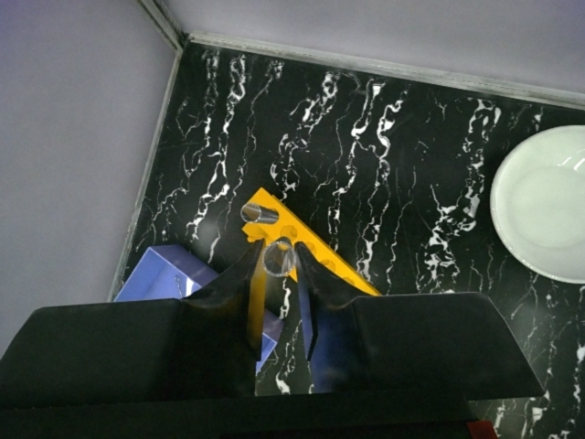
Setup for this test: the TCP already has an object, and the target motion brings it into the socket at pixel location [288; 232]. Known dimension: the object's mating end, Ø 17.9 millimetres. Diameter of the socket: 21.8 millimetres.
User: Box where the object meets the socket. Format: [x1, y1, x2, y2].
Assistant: [230, 190, 330, 290]
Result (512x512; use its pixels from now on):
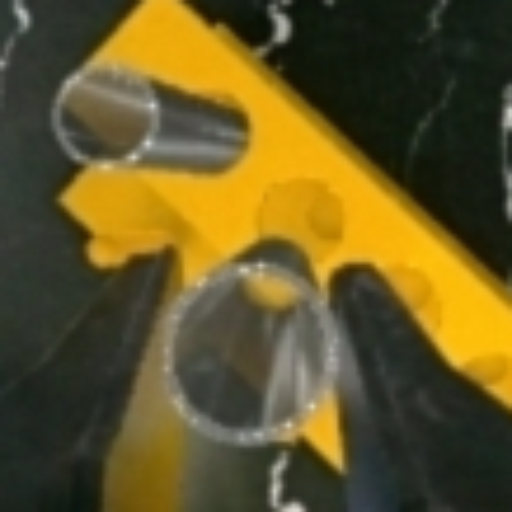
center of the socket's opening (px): (300, 219)
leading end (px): (275, 272)
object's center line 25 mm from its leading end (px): (273, 277)
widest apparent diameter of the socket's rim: 90 px
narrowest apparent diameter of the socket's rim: 88 px
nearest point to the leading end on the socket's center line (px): (299, 219)
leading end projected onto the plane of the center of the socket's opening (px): (276, 272)

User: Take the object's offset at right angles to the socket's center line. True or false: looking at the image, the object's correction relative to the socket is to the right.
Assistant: True

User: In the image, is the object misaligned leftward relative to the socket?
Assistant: Yes

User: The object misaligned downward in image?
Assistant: Yes

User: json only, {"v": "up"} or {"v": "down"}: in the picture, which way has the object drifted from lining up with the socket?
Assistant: {"v": "down"}
